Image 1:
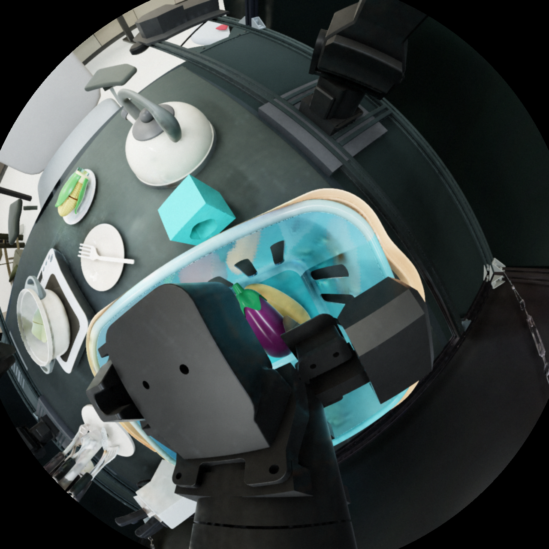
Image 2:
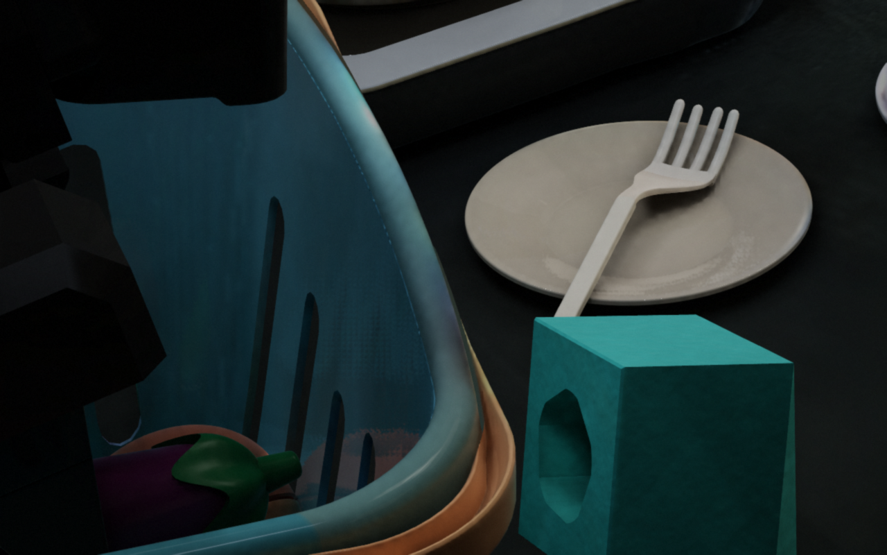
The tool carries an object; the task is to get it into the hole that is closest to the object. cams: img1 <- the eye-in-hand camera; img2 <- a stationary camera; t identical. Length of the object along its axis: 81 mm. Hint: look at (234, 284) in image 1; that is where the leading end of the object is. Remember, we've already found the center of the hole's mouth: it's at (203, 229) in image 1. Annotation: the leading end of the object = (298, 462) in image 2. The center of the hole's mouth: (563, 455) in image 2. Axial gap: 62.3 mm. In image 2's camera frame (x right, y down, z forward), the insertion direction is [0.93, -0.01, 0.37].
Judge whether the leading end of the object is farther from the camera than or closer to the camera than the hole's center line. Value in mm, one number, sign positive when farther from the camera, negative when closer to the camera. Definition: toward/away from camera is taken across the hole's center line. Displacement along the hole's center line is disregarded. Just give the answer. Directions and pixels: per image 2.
0

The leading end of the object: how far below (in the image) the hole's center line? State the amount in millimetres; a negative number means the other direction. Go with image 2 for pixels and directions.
0

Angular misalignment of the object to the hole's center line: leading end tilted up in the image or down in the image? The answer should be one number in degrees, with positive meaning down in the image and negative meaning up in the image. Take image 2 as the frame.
-17

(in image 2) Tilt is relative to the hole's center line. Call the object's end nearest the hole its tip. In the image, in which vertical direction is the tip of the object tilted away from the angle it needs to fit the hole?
Up

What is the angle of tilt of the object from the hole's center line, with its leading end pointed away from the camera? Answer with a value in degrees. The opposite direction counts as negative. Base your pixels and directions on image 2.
-7

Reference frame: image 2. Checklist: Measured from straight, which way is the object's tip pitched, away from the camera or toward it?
The tip is pitched 7° toward the camera.

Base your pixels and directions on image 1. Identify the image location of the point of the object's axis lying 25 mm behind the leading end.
(252, 307)

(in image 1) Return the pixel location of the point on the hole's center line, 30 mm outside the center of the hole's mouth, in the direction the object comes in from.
(217, 254)

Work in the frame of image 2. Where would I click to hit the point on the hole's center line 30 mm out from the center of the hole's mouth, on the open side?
(438, 460)

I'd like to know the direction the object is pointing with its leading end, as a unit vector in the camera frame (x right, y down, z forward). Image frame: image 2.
[0.91, -0.31, 0.26]

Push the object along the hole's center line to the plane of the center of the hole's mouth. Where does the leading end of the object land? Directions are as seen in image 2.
(563, 453)

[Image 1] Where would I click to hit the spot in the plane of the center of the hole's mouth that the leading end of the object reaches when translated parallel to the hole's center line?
(203, 229)

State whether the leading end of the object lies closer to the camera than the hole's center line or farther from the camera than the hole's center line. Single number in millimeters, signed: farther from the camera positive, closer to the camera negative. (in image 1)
0
